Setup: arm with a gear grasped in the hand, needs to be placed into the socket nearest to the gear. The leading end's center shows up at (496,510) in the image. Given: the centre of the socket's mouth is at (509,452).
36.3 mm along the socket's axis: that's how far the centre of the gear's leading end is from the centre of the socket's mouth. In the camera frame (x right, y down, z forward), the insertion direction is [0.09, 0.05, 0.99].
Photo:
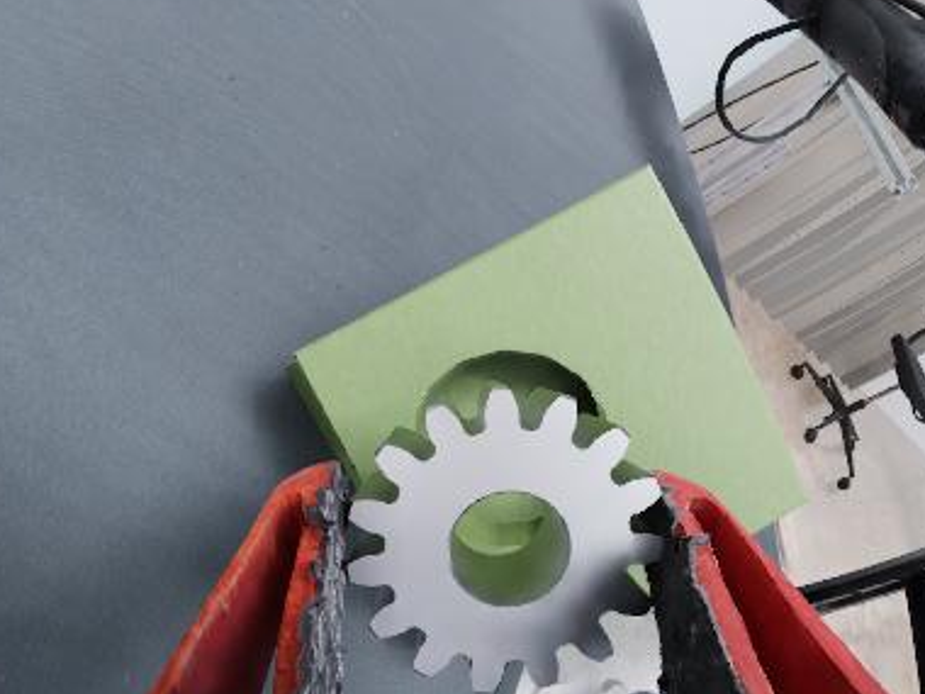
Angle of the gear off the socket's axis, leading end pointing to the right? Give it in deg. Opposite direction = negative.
-4

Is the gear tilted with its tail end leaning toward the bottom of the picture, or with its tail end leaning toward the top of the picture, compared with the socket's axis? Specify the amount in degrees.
Up, 7°

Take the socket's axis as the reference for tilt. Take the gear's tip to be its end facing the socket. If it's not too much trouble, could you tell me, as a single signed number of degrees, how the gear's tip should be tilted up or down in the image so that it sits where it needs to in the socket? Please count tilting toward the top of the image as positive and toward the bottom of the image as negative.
+7°

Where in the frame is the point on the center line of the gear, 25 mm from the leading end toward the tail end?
(509,549)

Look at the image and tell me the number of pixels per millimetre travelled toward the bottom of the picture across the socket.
4.5

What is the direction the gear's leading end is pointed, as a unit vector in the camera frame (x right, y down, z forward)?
[0.02, 0.18, 0.98]

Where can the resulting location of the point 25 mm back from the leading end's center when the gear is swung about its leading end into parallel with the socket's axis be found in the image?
(496,571)

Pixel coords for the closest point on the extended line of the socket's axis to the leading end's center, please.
(513,506)

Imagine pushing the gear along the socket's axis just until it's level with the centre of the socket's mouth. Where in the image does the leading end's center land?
(496,454)
